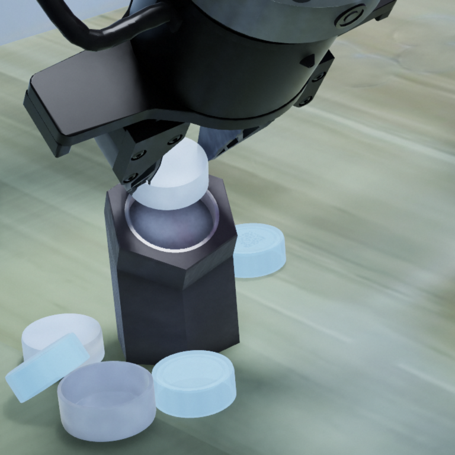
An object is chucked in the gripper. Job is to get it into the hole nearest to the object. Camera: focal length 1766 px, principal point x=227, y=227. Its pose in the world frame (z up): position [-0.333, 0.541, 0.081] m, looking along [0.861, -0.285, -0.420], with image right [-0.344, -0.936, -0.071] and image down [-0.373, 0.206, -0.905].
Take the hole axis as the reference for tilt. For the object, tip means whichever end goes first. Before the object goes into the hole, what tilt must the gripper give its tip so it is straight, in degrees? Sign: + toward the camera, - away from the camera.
-11°
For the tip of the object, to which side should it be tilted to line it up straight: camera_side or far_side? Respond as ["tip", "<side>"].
["tip", "far_side"]
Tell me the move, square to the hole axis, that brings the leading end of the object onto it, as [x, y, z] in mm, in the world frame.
[-9.1, 1.3, -5.9]
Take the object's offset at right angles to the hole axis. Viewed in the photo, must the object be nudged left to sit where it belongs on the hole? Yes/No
No
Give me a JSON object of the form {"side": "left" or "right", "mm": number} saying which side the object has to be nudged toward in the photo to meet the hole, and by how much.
{"side": "right", "mm": 3.7}
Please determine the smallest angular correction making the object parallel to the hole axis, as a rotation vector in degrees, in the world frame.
[3, -14, 2]
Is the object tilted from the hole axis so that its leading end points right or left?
Right
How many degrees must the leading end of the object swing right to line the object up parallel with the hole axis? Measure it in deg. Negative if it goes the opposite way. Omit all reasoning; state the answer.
-9
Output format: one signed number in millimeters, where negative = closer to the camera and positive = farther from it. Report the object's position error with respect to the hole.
10.2
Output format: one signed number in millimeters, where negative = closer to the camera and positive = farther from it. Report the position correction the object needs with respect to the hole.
-10.2
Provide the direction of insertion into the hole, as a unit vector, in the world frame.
[0.55, 0.00, -0.84]
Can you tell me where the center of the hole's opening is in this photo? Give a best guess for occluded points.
x=172, y=212
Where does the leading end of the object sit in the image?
x=168, y=183
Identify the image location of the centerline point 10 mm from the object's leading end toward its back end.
x=167, y=164
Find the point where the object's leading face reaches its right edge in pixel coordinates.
x=208, y=185
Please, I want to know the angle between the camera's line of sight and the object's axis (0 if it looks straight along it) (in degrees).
48
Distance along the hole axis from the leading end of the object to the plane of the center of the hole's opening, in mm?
5.1 mm
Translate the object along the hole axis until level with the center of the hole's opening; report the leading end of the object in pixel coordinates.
x=166, y=190
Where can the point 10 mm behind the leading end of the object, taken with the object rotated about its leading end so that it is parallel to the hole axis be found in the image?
x=170, y=168
